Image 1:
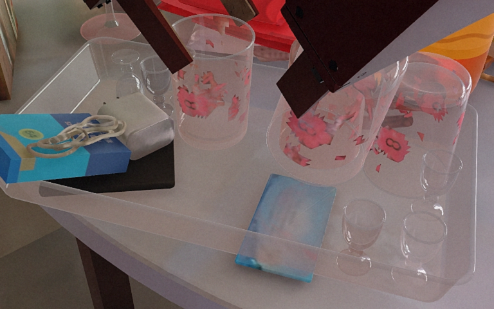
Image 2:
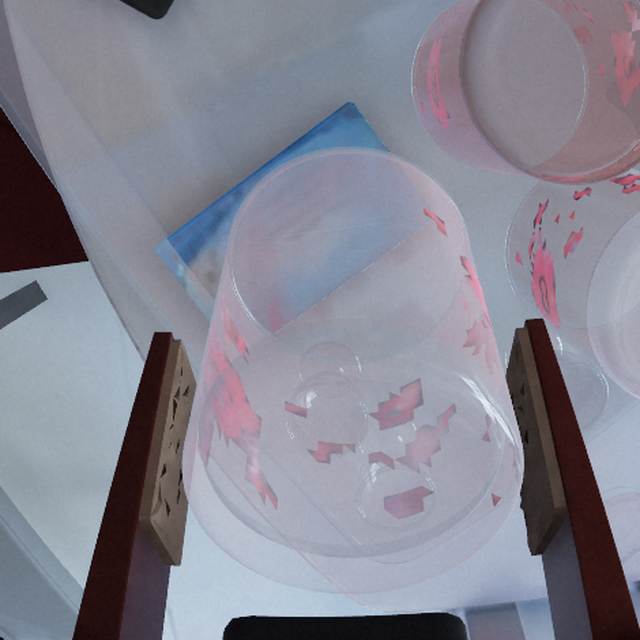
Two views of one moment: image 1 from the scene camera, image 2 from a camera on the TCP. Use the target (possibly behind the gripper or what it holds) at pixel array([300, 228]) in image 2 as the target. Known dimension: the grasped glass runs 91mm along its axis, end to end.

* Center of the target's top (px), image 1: (290, 218)
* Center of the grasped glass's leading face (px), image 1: (315, 144)
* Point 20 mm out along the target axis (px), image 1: (292, 199)
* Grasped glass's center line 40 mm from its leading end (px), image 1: (332, 105)
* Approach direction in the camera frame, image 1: [-0.02, 0.75, 0.66]
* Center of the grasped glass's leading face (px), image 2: (348, 262)
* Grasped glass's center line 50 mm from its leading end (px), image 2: (351, 365)
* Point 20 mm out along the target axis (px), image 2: (296, 238)
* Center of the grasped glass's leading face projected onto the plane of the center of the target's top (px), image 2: (346, 227)
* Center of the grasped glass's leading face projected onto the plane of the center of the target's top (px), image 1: (307, 208)
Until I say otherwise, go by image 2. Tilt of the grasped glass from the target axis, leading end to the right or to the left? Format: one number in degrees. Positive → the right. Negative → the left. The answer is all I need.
0
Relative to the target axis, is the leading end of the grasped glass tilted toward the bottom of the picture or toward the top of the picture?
Up
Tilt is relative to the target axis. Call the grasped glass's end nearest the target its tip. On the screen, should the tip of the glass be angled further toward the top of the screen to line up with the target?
No
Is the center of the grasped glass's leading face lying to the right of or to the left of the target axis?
Right
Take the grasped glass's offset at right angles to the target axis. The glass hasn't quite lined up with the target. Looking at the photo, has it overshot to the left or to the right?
It has overshot to the right.
